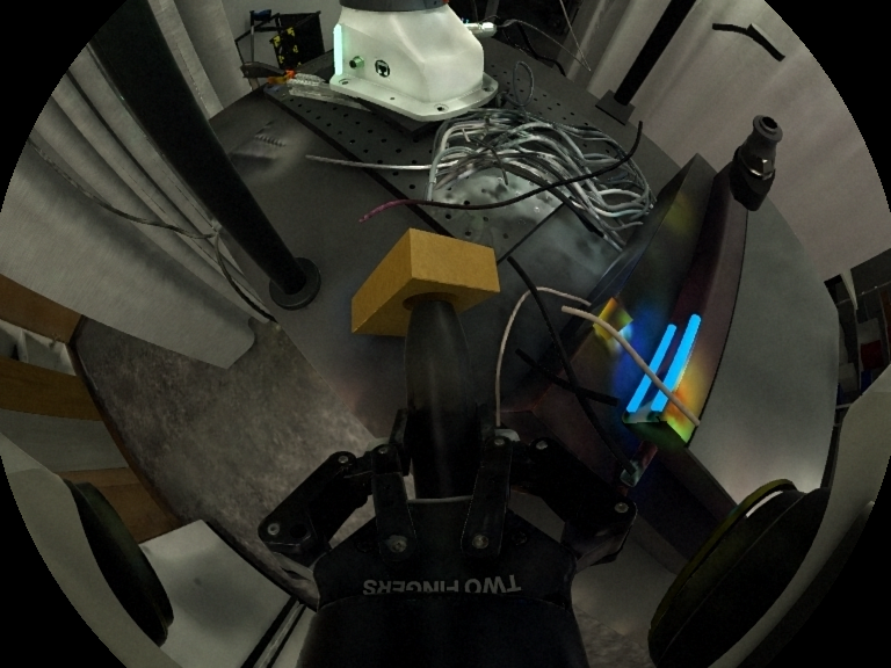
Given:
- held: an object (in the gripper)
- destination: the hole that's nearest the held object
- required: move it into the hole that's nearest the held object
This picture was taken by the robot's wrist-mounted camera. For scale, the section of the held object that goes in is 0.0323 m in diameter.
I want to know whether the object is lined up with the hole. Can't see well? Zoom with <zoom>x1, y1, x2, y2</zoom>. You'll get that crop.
<zoom>310, 220, 590, 500</zoom>
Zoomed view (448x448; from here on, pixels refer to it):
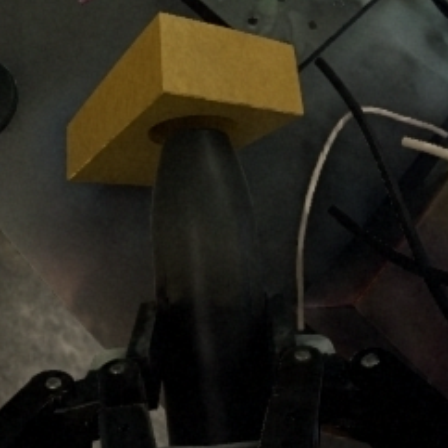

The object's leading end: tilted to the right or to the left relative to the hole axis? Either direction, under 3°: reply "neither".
neither

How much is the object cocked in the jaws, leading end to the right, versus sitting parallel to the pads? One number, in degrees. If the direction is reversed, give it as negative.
-1

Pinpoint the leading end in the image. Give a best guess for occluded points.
(195, 136)

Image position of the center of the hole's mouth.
(194, 132)

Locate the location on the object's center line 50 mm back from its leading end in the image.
(207, 270)

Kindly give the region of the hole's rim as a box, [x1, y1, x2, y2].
[147, 114, 241, 147]

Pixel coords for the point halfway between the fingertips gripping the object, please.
(212, 319)

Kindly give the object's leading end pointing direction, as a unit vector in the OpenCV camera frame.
[-0.09, -0.97, 0.22]

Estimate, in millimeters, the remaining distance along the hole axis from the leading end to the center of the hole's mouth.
0.9 mm

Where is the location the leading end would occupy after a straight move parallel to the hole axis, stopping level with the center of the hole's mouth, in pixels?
(195, 134)
